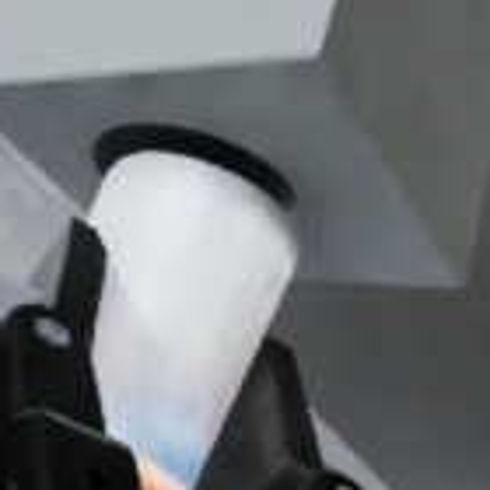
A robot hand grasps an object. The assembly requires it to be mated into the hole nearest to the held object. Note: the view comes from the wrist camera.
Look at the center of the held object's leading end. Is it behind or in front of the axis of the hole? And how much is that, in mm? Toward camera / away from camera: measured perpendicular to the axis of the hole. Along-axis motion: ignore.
behind, 3.7 mm
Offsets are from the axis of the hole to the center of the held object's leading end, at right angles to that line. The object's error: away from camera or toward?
Away from the camera.
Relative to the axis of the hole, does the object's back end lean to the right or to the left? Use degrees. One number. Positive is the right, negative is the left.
-5
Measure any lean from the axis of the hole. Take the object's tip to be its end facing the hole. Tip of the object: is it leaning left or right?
Right.
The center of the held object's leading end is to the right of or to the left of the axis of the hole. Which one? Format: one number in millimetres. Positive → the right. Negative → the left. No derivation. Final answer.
+3.2
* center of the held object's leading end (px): [204, 210]
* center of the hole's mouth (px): [193, 183]
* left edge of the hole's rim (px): [92, 151]
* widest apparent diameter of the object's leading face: 205 px
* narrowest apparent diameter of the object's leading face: 89 px
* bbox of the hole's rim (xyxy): [92, 124, 298, 235]
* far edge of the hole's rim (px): [181, 224]
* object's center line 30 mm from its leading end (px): [136, 367]
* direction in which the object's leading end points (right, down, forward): [0.39, -0.83, 0.40]
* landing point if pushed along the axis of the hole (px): [208, 198]
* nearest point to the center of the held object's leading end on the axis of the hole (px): [189, 196]
